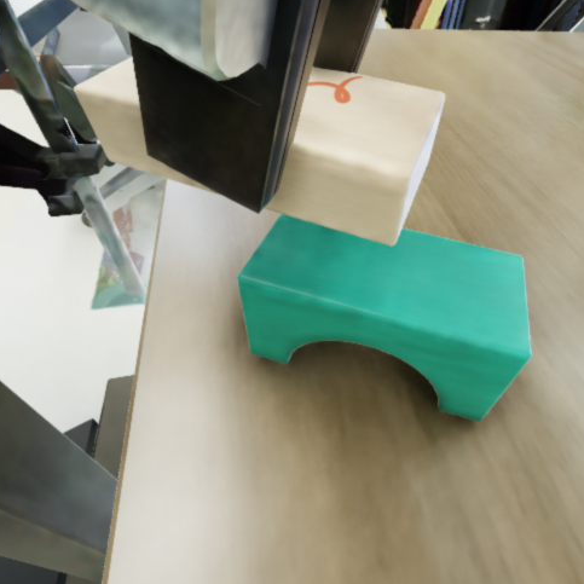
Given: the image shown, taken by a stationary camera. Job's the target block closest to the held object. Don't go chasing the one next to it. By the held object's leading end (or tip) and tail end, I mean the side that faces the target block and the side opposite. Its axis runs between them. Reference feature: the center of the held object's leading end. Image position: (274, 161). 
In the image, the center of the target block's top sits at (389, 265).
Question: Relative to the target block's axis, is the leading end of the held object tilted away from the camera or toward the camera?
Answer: away

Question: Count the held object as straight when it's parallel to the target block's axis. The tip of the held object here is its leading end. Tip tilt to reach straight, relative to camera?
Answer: 5° toward the camera.

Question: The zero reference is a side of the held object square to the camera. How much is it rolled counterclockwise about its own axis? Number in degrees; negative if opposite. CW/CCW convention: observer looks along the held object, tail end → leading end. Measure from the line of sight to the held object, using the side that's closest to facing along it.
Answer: -31

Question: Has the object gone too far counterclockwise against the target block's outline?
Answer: No

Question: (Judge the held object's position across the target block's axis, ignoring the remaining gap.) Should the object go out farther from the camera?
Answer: No

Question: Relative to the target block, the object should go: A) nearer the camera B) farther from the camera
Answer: A

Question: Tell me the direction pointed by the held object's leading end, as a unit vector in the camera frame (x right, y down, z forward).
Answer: [-0.05, 0.64, 0.77]

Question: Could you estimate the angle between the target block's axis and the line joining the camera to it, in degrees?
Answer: 47°

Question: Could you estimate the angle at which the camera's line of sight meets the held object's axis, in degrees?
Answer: 56°

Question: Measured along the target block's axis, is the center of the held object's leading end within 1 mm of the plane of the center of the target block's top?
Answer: no

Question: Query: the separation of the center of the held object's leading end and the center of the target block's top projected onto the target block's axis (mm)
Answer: 16 mm

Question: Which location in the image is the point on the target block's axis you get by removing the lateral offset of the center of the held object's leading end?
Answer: (403, 203)

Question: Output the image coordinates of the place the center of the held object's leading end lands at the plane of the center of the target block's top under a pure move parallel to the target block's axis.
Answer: (278, 223)
